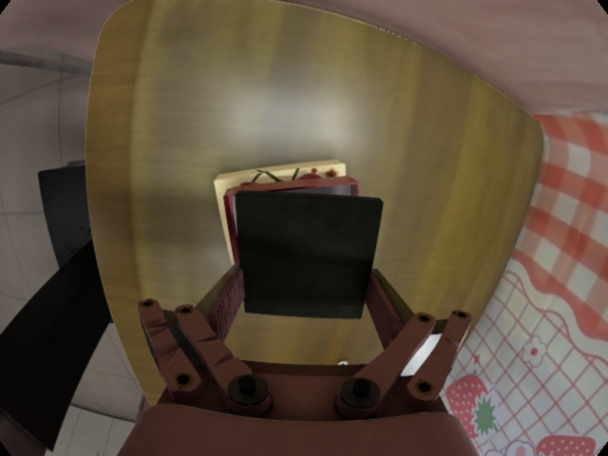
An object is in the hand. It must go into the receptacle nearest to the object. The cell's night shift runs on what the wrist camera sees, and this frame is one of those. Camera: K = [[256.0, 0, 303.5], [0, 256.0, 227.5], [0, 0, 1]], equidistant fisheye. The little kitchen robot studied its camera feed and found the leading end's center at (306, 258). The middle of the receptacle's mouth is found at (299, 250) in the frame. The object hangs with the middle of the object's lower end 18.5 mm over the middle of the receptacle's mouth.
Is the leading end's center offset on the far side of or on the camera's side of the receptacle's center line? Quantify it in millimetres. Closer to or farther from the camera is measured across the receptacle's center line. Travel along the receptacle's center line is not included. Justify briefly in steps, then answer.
Leading end at (306, 258), receptacle at (299, 250)
Gap along the axis ≈ 18.5 mm
Pushed straight in, it lands at (301, 245)
Its miss has a component of 4.2 px towards the camera
Scale that way ≈ 1.34 px/mm
Offset = 4.2 / 1.34 = 3.1 mm
Answer: camera's side, 3.1 mm

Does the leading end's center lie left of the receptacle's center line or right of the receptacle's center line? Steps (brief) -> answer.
Leading end at (306, 258), receptacle at (299, 250)
Gap along the axis ≈ 18.5 mm
Pushed straight in, it lands at (301, 245)
Its miss has a component of 2.6 px right
Scale that way ≈ 1.52 px/mm
Offset = 2.6 / 1.52 = 1.7 mm
Answer: right

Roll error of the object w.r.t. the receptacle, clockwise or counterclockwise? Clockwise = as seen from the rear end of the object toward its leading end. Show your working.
Across its leading end, its midline runs from (242, 254) to (369, 261)
Matched to the receptacle, that would run from (243, 260) to (370, 256)
So it's rolled about 6° clockwise
Answer: clockwise

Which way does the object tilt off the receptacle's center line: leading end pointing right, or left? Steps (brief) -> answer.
Leading end at (306, 258)
10 mm back along its center line: (305, 267)
If it were straight, that would be at (309, 267)
The difference has a component of 3.7 px left
At about 1.79 px/mm, that's 3.7 / 1.79 = 2.1 mm
Its rear end leans asin(2.1 / 10) = 12° that way, so its leading end points right
Answer: right
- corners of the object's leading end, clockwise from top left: (238, 190), (380, 197), (359, 311), (247, 305)
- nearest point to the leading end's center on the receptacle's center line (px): (304, 264)
